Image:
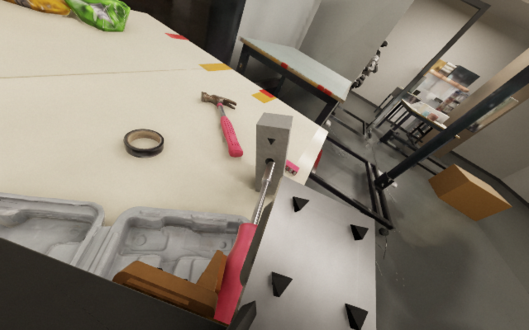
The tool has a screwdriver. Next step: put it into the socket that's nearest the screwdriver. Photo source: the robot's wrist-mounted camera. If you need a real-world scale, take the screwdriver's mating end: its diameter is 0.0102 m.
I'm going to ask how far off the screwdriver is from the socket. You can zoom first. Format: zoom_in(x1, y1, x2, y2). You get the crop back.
zoom_in(240, 110, 340, 210)
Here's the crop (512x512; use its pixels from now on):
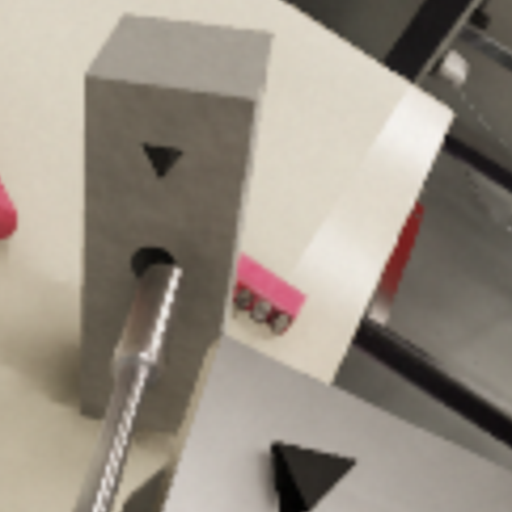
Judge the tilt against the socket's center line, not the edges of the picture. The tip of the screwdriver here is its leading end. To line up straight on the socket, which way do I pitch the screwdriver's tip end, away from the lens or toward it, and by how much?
Toward the lens, 3°
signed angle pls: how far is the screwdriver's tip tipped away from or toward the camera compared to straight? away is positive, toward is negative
+3°
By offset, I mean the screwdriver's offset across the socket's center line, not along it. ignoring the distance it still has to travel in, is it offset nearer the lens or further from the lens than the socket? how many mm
nearer the lens, 3.5 mm
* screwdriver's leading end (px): (164, 281)
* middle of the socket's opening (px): (153, 265)
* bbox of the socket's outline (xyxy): [130, 246, 176, 284]
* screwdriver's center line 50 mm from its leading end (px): (116, 432)
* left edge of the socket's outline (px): (131, 258)
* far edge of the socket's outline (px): (147, 283)
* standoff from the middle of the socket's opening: 8.7 mm
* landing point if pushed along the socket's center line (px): (171, 259)
